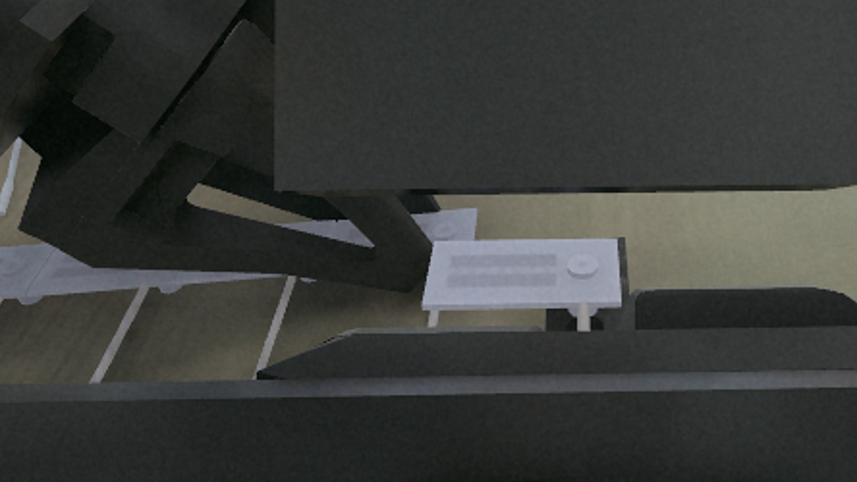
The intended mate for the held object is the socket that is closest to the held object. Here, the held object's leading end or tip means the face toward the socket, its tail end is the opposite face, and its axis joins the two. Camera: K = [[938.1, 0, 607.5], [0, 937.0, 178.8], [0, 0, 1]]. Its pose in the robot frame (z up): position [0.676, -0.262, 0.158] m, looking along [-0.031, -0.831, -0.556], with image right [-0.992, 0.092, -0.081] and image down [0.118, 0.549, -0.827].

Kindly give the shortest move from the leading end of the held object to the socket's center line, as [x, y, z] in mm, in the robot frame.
[0.2, 2.8, 0.0]

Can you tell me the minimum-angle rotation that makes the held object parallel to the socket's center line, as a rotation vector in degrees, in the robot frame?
[0, 5, 0]

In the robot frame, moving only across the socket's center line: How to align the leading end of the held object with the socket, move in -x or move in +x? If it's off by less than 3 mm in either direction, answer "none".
none

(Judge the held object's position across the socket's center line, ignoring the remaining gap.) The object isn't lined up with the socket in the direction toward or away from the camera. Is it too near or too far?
Too far

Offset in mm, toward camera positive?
-2.8 mm

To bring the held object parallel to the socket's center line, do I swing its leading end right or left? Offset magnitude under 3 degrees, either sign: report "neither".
Right

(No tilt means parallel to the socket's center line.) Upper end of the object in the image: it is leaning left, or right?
right
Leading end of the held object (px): (582, 308)
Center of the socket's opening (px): (584, 328)
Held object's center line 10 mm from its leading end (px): (582, 271)
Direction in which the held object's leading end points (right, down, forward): [-0.01, 0.83, 0.56]
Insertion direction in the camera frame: [0.08, 0.83, 0.56]
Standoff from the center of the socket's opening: 3.1 mm
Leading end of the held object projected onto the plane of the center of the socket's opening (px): (584, 319)
